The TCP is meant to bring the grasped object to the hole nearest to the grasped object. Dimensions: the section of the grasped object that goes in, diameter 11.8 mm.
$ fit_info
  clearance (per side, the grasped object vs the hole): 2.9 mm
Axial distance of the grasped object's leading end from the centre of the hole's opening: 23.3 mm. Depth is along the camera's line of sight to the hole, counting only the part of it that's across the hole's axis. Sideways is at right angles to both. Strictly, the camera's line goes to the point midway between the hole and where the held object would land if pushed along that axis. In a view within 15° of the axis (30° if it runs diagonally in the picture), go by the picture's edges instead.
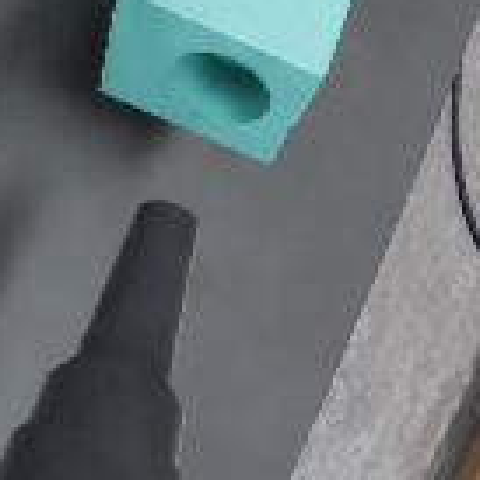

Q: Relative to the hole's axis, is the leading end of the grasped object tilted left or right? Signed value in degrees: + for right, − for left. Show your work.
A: Leading end at (167, 219)
30 mm back along its center line: (115, 402)
If it were straight, that would be at (94, 400)
The difference has a component of 19.2 px right
At about 7.35 px/mm, that's 19.2 / 7.35 = 2.6 mm
Its back end leans asin(2.6 / 30) = 5° that way, so its leading end points left
Answer: -5
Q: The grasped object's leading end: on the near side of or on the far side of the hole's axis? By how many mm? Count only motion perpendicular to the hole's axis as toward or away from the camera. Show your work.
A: Leading end at (167, 219), hole at (220, 88)
Gap along the axis ≈ 23.3 mm
Pushed straight in, it lands at (216, 102)
Its miss has a component of 14.1 px to the far side
Scale that way ≈ 3.4 px/mm
Offset = 14.1 / 3.4 = 4.1 mm
Answer: 4.1 mm to the far side
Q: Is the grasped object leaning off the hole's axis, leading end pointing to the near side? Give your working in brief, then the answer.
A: If it were straight, the grasped object would be seen about 66° from end-on
It's seen about 60° from end-on
Its back end leans 66 - 60 = 6° to the near side, so its leading end points to the far side
Answer: No
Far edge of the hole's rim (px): (208, 115)
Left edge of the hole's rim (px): (170, 67)
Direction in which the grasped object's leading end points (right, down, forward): [0.14, -0.77, 0.62]
